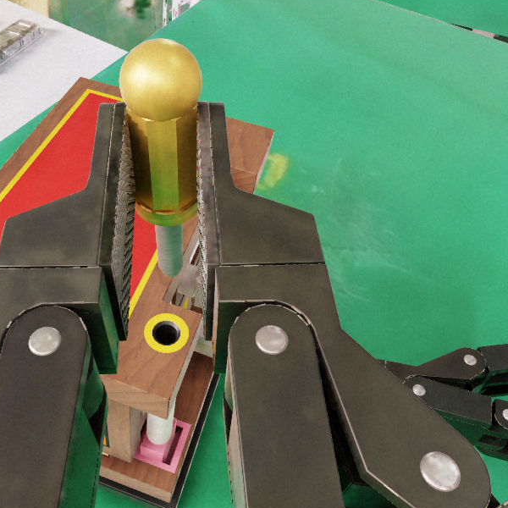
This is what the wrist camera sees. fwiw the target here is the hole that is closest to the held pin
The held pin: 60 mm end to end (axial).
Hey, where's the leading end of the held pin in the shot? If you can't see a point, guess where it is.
(171, 270)
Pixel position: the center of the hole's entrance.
(166, 332)
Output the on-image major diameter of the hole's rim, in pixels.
25 px
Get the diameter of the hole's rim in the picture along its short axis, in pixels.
22 px
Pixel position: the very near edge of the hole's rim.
(165, 343)
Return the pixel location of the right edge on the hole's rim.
(178, 333)
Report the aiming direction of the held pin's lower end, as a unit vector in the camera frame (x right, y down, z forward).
[0.01, 0.65, 0.76]
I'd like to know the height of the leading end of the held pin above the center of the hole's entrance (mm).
32.6 mm
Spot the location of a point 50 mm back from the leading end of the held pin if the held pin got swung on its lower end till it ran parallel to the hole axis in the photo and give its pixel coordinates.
(185, 99)
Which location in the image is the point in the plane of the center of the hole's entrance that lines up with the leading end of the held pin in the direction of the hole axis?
(165, 337)
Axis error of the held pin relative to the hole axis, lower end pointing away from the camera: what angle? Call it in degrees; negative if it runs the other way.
-0.1
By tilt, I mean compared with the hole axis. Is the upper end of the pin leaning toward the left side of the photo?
Yes
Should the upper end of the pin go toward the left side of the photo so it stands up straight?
No
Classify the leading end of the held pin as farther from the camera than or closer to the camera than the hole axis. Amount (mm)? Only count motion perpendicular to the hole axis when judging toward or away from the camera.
Closer, 1.6 mm
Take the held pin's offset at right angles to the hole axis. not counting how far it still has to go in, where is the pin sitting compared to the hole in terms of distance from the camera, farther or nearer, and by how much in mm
nearer, 1.6 mm
